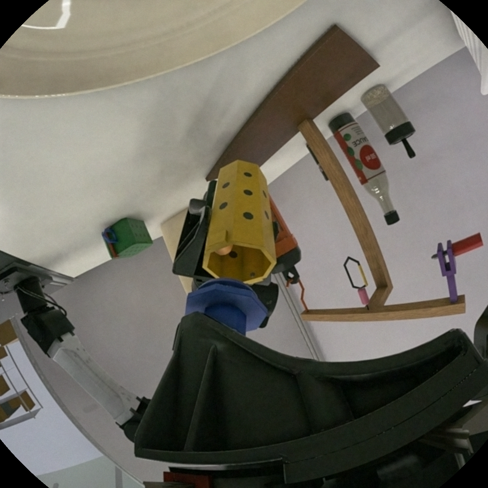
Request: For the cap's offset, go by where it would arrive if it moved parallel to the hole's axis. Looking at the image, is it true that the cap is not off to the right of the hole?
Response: Yes
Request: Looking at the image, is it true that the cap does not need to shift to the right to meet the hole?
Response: No
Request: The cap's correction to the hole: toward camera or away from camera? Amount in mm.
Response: Toward camera, 5 mm.
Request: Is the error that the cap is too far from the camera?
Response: Yes
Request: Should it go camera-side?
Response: Yes.
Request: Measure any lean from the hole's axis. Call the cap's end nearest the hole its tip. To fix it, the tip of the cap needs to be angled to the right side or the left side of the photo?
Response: It needs to be angled to the left side.
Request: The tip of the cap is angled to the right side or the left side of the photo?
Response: It is angled to the right side.
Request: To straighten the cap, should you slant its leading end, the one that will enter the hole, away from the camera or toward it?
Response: toward
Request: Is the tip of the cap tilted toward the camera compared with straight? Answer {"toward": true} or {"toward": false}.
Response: {"toward": false}
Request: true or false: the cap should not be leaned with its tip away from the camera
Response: true
